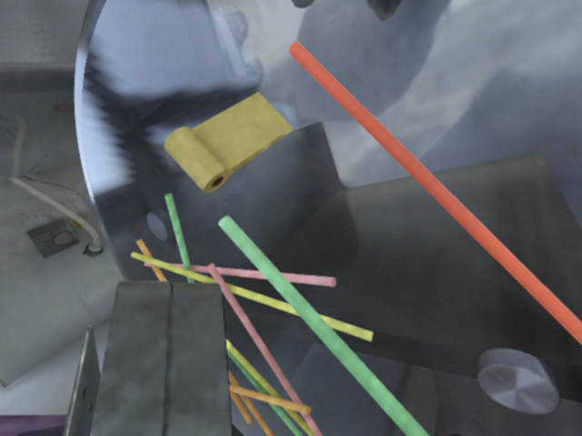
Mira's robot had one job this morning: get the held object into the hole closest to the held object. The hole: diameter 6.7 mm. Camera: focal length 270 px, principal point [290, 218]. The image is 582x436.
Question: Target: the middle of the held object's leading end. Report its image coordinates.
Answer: [223, 220]

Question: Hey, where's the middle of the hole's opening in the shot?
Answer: [217, 181]

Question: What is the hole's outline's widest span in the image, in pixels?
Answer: 15

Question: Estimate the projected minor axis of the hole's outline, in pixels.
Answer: 5

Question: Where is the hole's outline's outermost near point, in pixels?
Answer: [216, 179]

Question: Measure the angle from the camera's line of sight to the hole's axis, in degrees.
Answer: 70

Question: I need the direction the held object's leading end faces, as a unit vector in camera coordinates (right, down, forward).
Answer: [-0.68, -0.70, 0.21]

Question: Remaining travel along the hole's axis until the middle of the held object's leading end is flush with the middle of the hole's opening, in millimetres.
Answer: 16 mm

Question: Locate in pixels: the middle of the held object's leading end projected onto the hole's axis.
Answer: [240, 206]

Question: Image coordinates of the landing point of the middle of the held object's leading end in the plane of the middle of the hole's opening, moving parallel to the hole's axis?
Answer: [200, 194]

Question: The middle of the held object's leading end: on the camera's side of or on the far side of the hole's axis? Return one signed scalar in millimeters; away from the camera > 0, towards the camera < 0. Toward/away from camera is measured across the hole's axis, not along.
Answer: -2

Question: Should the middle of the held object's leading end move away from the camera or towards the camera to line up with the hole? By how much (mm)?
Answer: 2 mm away

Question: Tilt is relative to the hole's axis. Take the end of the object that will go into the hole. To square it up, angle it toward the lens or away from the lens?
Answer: Toward the lens
